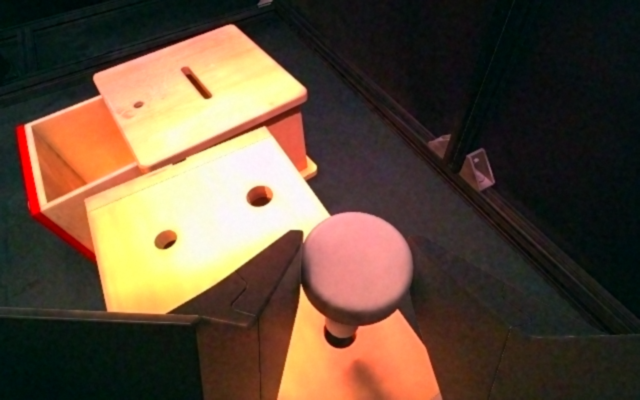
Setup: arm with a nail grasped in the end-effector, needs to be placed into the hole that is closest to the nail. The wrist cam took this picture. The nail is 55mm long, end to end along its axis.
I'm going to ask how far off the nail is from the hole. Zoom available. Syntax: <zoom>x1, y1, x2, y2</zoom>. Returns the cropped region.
<zoom>290, 240, 420, 370</zoom>
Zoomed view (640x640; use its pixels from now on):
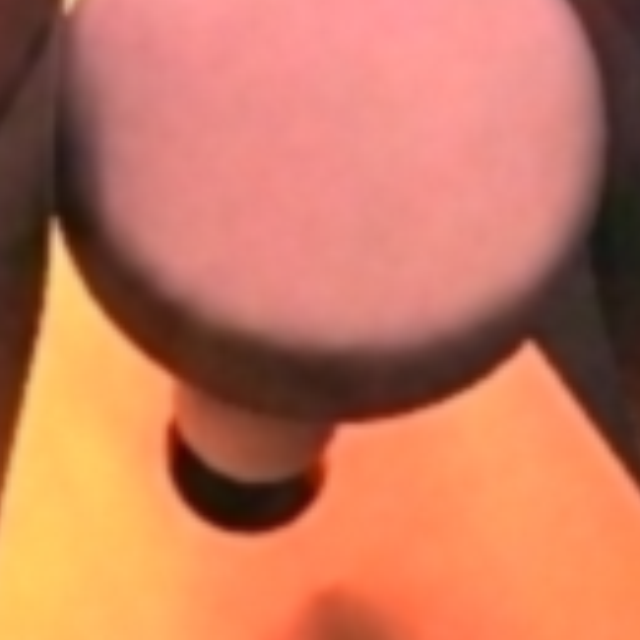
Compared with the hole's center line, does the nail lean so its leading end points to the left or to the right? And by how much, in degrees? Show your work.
Leading end at [256, 396]
50 mm back along its center line: [323, 121]
If it were straight, that would be at [259, 126]
The difference has a component of 63.9 px to the right
At about 16.72 px/mm, that's 63.9 / 16.72 = 3.8 mm
Its rear end leans asin(3.8 / 50) = 4° that way, so its leading end points to the left
So: Left, 4°
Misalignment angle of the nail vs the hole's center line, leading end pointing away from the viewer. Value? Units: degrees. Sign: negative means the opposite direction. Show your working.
If it were straight, the nail would be seen about 18° from end-on
It's seen about 19° from end-on
Its rear end leans 19 - 18 = 1° away from the viewer, so its leading end points toward the viewer
So: -1
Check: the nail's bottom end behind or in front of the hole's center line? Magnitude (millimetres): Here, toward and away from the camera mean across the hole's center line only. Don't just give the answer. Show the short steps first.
Leading end at [256, 396], hole at [247, 448]
Gap along the axis ≈ 27.2 mm
Pushed straight in, it lands at [255, 489]
Its miss has a component of 40.8 px toward the viewer
Scale that way ≈ 10.74 px/mm
Offset = 40.8 / 10.74 = 3.8 mm
So: In front, 3.8 mm
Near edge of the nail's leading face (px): [256, 484]
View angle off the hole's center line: 16°
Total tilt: 4°
